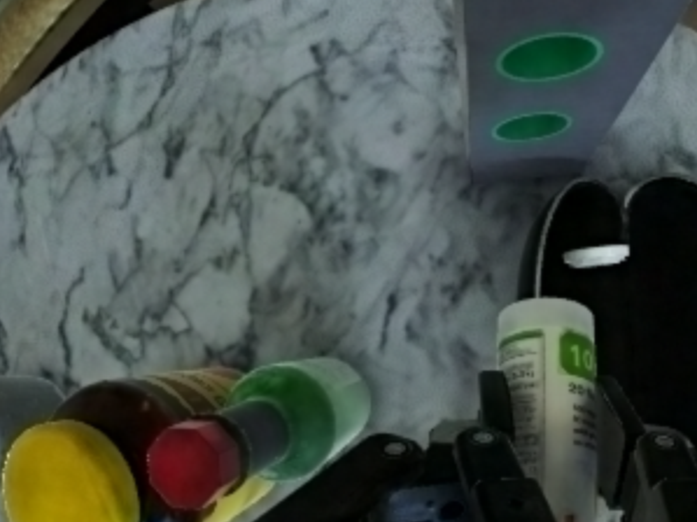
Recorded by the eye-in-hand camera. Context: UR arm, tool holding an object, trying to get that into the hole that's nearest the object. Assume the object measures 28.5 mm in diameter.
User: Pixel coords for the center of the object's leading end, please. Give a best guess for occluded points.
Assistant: [545, 320]

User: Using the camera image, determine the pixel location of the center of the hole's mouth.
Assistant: [549, 58]

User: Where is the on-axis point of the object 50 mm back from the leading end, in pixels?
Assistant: [545, 487]

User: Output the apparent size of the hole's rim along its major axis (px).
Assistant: 96 px

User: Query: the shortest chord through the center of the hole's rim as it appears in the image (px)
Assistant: 40 px

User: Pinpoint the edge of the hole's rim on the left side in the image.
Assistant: [501, 66]

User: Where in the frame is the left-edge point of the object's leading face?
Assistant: [498, 322]

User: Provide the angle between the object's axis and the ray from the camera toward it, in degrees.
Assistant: 63.3°

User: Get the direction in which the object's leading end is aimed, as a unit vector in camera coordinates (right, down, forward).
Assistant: [0.07, -0.91, 0.40]

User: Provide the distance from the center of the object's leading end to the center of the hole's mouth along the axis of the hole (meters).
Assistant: 0.0801 m

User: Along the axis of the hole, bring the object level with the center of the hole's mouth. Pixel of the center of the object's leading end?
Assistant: [504, 70]

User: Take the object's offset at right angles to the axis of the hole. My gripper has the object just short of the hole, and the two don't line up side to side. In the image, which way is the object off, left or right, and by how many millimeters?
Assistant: Left, 14.5 mm

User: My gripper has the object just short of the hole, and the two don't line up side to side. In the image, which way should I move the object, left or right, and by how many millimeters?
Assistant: Right, 14.5 mm

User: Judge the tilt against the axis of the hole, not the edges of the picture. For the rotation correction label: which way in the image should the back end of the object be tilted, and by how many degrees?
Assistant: Right, 5.1°

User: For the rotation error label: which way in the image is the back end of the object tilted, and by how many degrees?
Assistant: Left, 5.1°

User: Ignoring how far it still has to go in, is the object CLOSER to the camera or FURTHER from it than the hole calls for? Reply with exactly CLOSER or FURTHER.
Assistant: FURTHER

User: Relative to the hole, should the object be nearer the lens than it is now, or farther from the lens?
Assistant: Nearer

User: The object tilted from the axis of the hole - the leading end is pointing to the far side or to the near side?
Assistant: Far side

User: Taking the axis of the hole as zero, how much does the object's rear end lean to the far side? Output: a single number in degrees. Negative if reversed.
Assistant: -26.5
